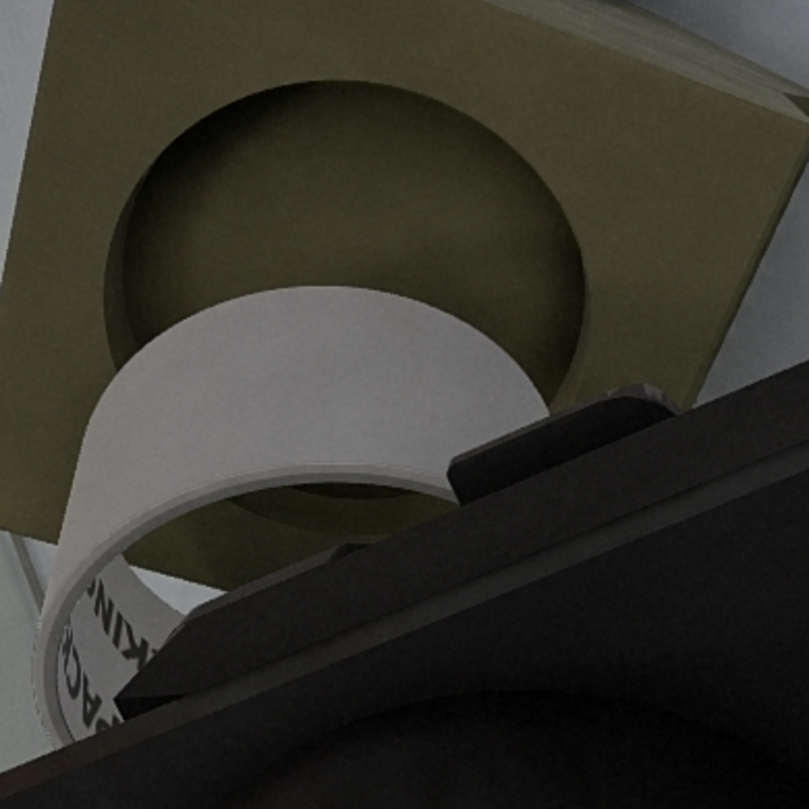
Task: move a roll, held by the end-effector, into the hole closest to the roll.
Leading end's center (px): (326, 494)
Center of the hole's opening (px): (350, 328)
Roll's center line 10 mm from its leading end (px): (327, 530)
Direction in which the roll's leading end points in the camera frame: [-0.13, -0.60, 0.79]
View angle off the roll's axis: 38°
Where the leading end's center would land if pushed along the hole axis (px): (332, 463)

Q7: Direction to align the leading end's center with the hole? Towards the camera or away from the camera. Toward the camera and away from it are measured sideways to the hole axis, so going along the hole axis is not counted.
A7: Towards

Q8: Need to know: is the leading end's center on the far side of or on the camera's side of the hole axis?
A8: Far side

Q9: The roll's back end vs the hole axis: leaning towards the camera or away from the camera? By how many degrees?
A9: 7° away

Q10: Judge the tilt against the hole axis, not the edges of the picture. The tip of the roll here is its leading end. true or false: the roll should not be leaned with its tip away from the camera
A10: false
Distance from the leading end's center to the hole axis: 27 mm
